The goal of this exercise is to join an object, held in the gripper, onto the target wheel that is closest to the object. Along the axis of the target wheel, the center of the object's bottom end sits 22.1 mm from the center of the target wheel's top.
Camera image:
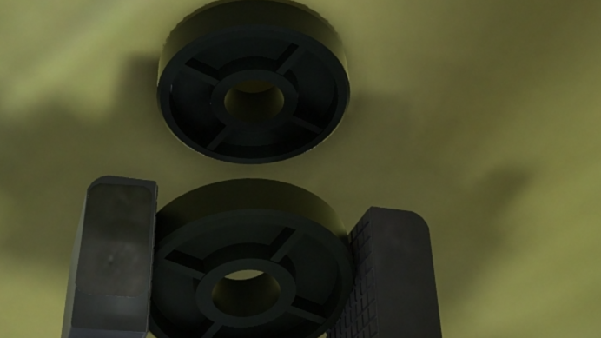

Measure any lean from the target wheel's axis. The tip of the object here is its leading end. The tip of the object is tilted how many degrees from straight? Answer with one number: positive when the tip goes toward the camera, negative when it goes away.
-8°
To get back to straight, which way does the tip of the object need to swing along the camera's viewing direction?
Toward the camera
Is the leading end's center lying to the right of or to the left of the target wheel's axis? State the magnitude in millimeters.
left, 2.1 mm
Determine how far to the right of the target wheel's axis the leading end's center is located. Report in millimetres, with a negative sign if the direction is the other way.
-2.1
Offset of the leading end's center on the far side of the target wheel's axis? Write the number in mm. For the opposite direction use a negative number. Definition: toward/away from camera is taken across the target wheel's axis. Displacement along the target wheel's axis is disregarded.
5.5
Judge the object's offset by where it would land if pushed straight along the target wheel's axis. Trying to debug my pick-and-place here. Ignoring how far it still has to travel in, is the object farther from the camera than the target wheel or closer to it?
Farther
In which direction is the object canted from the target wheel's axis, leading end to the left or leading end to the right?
left
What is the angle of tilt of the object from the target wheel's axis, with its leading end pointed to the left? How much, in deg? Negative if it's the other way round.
3
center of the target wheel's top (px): [254, 101]
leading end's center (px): [242, 256]
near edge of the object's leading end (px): [238, 175]
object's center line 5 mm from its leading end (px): [245, 286]
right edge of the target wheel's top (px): [351, 98]
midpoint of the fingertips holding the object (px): [247, 242]
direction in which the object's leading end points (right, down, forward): [-0.12, -0.59, 0.80]
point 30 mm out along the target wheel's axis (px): [261, 282]
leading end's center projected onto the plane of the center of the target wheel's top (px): [239, 129]
